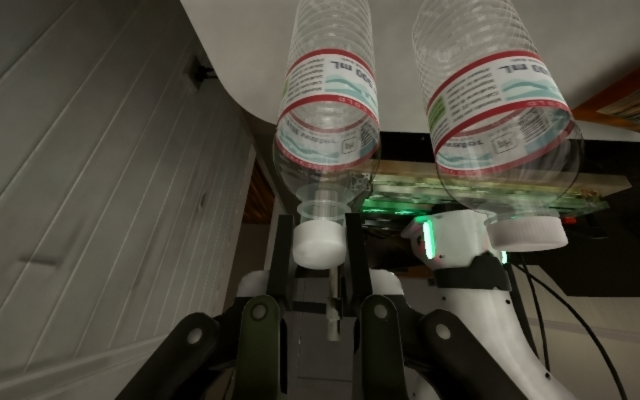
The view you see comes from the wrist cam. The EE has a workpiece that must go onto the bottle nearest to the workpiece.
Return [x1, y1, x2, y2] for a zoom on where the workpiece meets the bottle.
[280, 200, 380, 300]
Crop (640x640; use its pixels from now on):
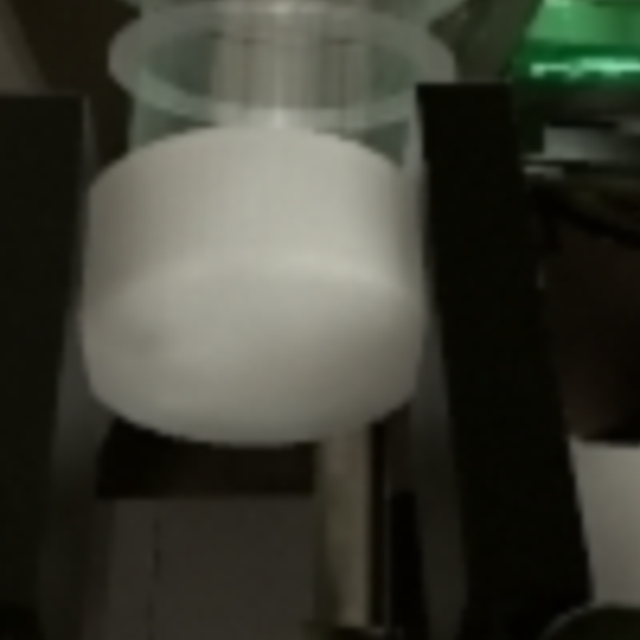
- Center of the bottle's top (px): [281, 81]
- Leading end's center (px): [253, 235]
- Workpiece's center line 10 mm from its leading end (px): [253, 351]
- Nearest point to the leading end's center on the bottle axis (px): [273, 237]
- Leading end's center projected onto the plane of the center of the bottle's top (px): [262, 80]
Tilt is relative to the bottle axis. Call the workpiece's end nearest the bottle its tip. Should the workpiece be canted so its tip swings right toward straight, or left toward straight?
Right
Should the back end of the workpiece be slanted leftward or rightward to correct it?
It should be slanted leftward.
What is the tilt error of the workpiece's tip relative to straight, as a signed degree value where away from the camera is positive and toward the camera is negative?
+21°
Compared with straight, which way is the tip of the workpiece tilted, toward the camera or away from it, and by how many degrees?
Away from the camera, 21°
